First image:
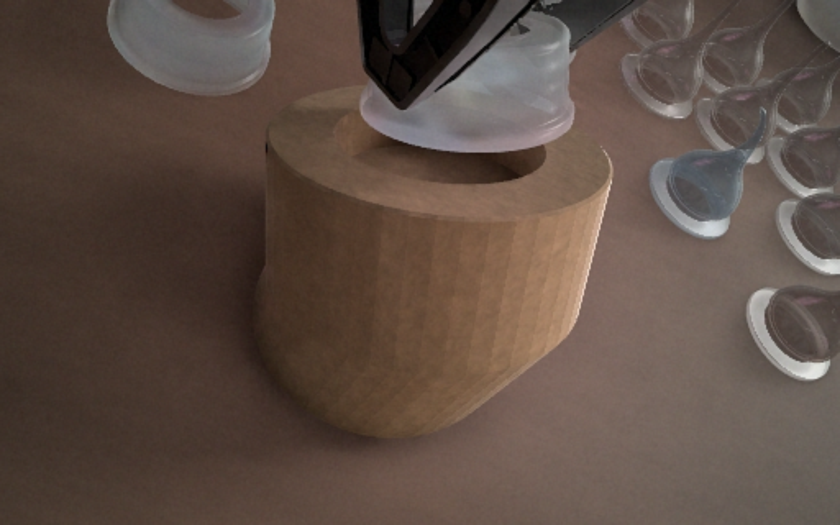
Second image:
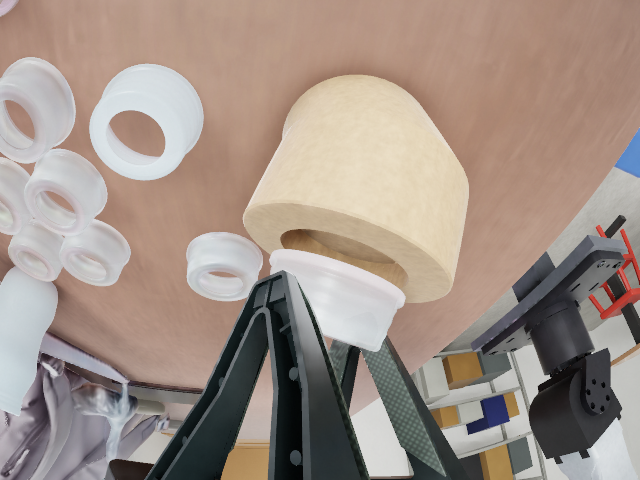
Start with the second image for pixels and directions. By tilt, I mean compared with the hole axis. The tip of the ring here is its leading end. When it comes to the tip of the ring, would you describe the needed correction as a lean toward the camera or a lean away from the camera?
Away

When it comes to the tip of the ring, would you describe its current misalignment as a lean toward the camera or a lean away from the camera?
Toward

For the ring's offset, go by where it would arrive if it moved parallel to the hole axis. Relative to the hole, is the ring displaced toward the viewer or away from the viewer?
Toward the viewer
